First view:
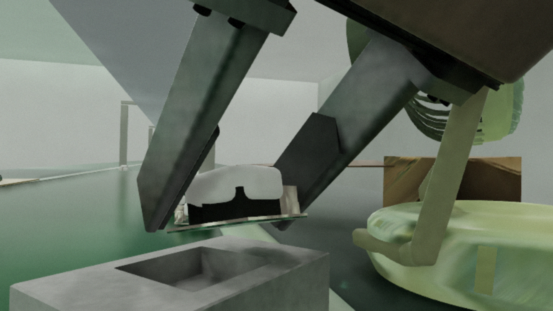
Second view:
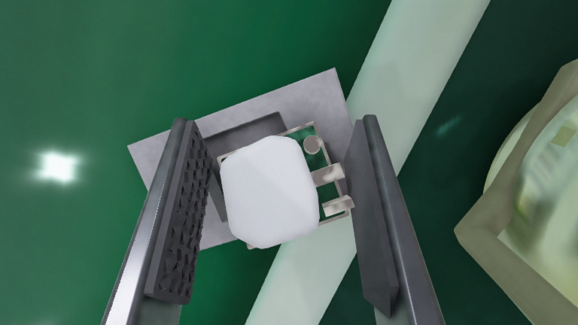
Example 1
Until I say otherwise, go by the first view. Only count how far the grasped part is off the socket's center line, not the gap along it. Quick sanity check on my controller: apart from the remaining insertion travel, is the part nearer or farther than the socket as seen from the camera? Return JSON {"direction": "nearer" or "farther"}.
{"direction": "farther"}
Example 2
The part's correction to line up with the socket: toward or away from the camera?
Toward
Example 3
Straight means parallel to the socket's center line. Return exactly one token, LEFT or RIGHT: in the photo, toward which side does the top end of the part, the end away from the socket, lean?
LEFT
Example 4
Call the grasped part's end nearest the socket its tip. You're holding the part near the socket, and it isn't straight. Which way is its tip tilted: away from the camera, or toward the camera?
toward
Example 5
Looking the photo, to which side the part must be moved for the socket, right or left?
Left
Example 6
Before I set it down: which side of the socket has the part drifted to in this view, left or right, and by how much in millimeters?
Right, 15.3 millimeters
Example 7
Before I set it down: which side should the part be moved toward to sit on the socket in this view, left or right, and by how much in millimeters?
Left, 15.3 millimeters
